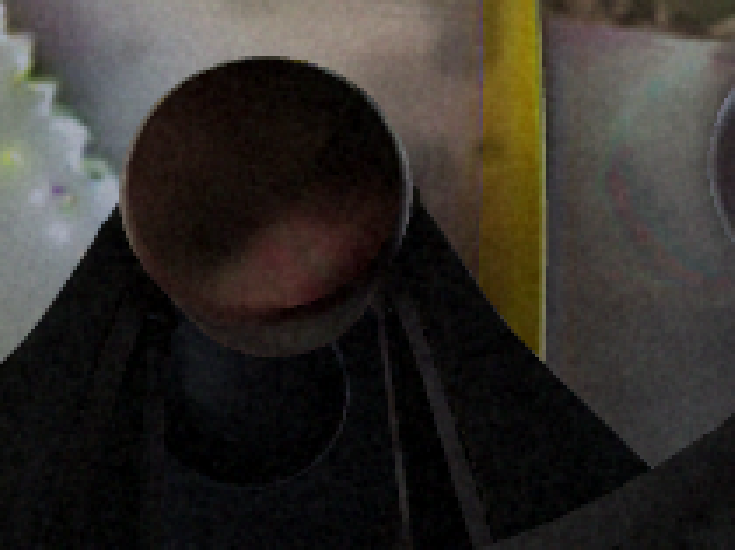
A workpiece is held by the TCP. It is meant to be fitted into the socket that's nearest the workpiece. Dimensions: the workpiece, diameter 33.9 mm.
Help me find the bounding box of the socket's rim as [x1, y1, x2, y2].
[132, 289, 348, 491]
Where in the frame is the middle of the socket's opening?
[239, 389]
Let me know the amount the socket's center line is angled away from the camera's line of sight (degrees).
6°
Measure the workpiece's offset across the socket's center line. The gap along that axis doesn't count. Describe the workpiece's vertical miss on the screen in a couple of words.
Too far up
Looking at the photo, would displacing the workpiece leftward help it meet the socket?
Yes
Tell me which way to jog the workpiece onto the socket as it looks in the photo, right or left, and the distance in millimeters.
Left, 5.6 millimeters
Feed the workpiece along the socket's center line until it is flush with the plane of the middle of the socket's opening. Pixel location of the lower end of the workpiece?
[276, 263]
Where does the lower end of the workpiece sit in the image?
[274, 254]
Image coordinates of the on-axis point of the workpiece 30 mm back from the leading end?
[266, 201]
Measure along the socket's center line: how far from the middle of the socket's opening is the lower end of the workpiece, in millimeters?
Can't tell exactly from nearly end-on: about 1 to 15 mm. A side view would help.
